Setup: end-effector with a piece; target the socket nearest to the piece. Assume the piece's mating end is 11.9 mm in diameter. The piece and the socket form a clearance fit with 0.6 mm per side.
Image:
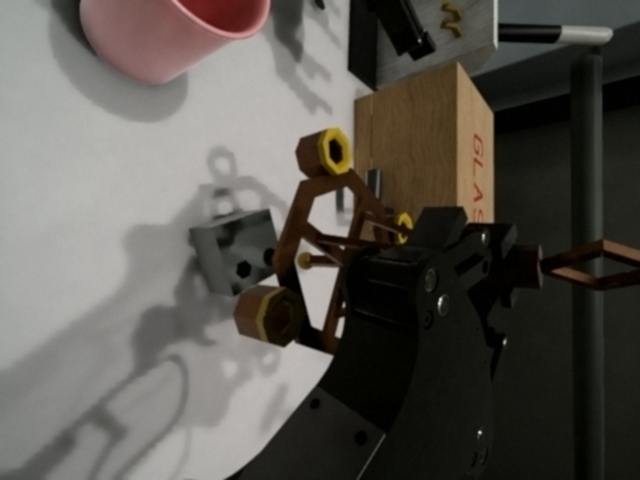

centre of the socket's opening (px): (270, 256)
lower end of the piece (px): (299, 260)
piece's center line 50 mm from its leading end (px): (363, 262)
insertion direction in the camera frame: [-0.75, 0.01, 0.66]
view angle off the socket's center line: 40 deg
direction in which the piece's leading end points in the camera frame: [-0.76, 0.03, 0.65]
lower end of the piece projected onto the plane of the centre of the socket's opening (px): (273, 259)
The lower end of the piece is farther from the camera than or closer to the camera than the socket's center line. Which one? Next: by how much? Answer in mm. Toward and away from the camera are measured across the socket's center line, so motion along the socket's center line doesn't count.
farther, 3.2 mm
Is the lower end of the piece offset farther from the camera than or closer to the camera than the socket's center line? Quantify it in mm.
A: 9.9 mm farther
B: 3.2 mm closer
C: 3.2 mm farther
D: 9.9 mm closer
C
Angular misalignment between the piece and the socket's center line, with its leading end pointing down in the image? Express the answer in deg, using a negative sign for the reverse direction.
1
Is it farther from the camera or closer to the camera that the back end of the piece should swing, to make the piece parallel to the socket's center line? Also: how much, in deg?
closer, 1 deg
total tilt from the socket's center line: 1 deg
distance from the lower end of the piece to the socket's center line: 3.5 mm
